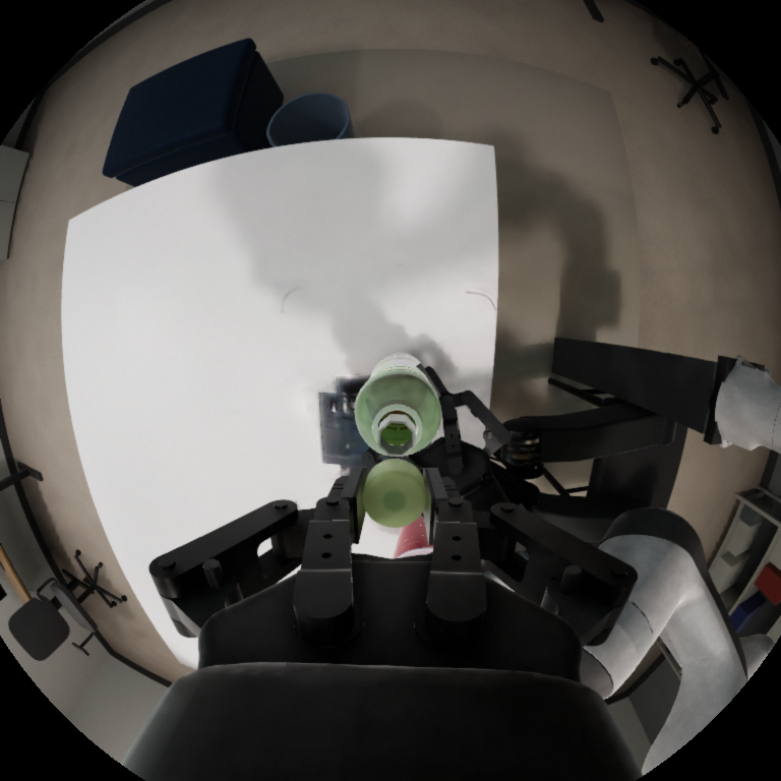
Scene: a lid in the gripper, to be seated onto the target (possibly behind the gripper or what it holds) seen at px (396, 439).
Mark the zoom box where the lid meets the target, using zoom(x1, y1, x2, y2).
zoom(320, 390, 470, 540)
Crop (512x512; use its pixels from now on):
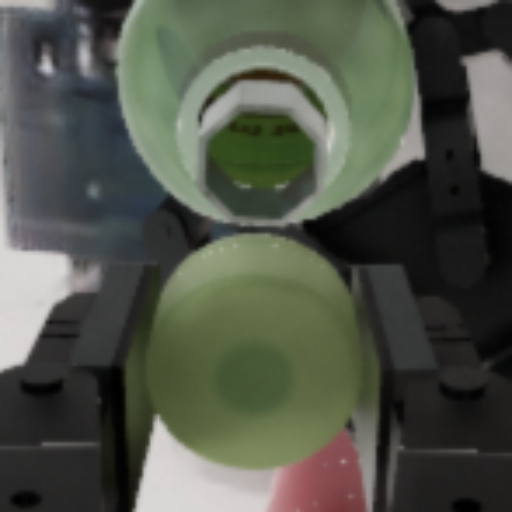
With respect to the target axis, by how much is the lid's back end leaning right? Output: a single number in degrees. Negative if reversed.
0
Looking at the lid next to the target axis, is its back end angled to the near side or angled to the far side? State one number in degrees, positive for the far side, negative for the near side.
-8
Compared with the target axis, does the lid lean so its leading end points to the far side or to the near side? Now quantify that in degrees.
8° to the far side
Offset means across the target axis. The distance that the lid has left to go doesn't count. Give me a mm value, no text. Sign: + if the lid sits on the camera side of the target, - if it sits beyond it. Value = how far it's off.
-11.5
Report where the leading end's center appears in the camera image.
(255, 329)
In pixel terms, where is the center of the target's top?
(261, 167)
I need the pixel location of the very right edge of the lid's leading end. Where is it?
(356, 332)
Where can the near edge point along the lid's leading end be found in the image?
(260, 234)
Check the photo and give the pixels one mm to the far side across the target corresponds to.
5.4
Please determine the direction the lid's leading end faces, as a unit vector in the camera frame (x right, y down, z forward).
[0.03, -0.07, 1.00]
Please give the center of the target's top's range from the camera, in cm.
18.8 cm
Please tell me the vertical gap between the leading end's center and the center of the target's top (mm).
36.8
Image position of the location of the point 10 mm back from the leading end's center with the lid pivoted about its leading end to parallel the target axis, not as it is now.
(254, 364)
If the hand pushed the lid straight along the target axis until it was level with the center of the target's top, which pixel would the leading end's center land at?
(260, 227)
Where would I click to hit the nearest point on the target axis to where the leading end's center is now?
(257, 258)
